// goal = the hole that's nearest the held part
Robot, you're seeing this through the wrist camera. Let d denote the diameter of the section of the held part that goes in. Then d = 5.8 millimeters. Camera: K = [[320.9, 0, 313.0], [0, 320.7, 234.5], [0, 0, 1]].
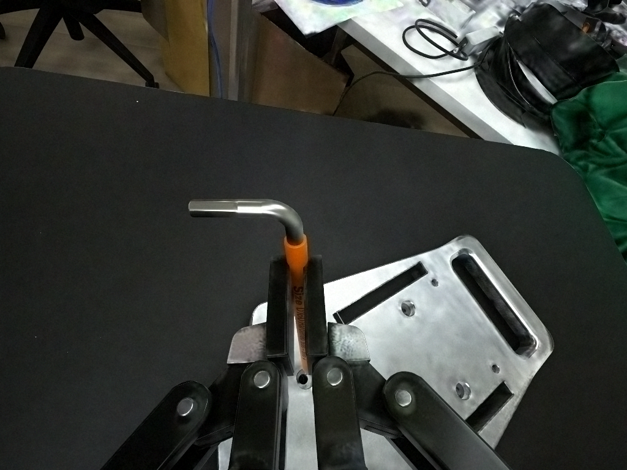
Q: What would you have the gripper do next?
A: Swing the held part's back end 16° right and 14° down in the image, pivoting on its leading end. Move the held part 4.1 mm down in the image. Then guide it straight in.
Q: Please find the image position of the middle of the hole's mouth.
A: [305, 378]
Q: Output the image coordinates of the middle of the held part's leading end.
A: [308, 371]
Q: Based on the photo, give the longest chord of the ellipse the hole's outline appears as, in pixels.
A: 19
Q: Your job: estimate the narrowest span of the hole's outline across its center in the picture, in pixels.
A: 17
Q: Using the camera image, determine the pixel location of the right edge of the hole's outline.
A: [314, 378]
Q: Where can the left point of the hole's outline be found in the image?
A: [296, 378]
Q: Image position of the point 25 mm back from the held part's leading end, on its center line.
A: [307, 359]
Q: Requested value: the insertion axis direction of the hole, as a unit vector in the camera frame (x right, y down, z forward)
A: [-0.26, 0.43, 0.87]
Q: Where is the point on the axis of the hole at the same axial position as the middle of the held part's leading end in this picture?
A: [306, 378]
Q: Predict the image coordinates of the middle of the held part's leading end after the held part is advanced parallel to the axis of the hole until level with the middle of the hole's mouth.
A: [307, 372]
